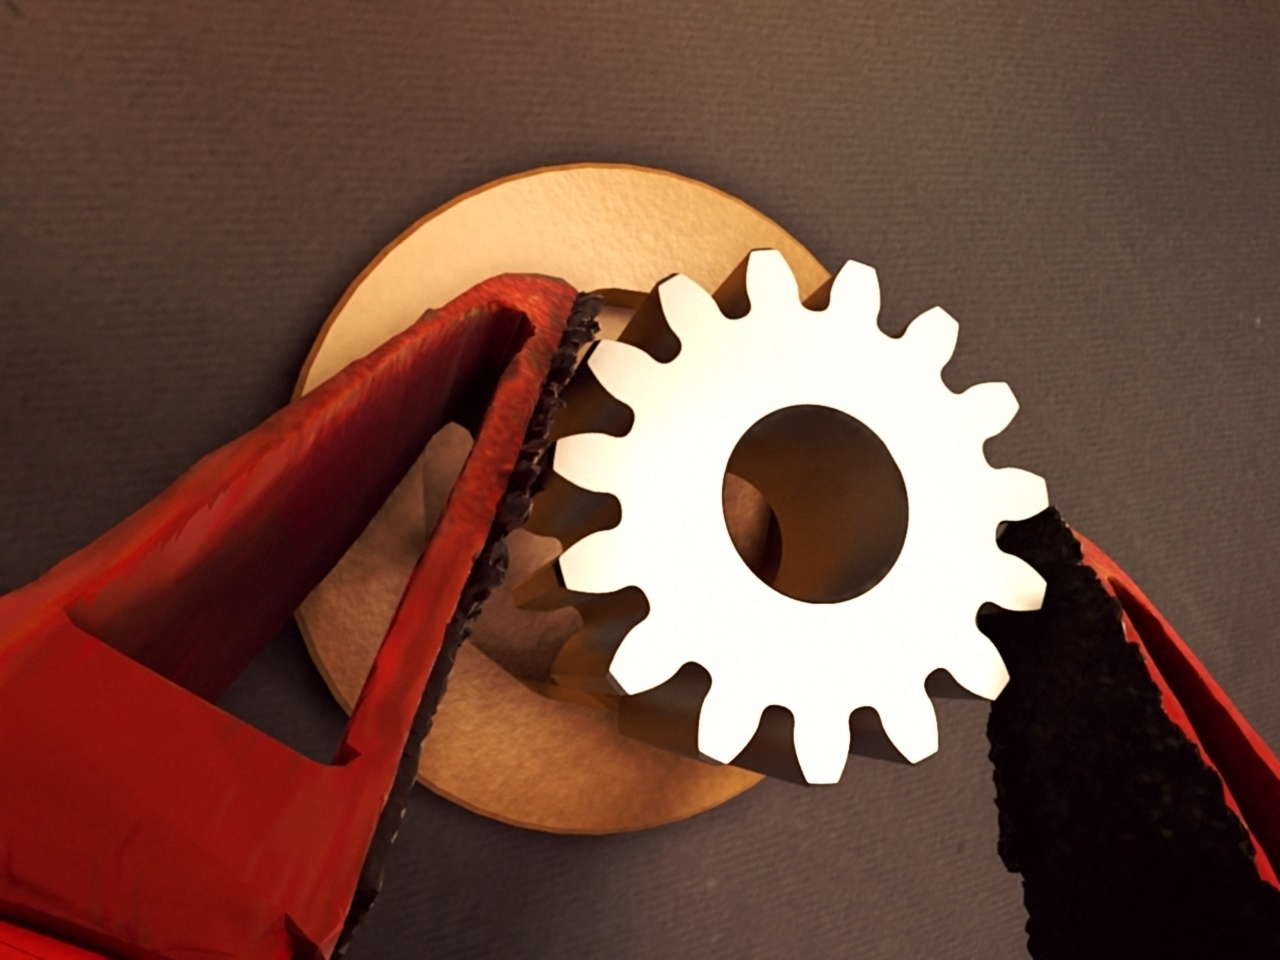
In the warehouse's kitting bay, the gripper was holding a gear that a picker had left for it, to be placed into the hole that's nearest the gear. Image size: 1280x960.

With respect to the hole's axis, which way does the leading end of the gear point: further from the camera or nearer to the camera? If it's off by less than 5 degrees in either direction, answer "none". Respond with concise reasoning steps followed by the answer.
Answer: Leading end at (712, 543)
20 mm back along its center line: (790, 512)
If it were straight, that would be at (817, 561)
The difference has a component of 29.7 px nearer to the camera
At about 10.42 px/mm, that's 29.7 / 10.42 = 2.9 mm
Its rear end leans asin(2.9 / 20) = 8° that way, so its leading end points further from the camera
=> further
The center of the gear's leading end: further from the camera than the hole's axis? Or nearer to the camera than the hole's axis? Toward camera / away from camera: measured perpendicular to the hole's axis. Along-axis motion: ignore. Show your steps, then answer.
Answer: Leading end at (712, 543), hole at (634, 500)
Gap along the axis ≈ 12.2 mm
Pushed straight in, it lands at (665, 535)
Its miss has a component of 34.8 px further from the camera
Scale that way ≈ 8.09 px/mm
Offset = 34.8 / 8.09 = 4.3 mm
=> further
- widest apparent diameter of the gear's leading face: 412 px
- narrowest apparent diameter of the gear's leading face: 385 px
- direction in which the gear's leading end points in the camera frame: [-0.25, 0.19, 0.95]
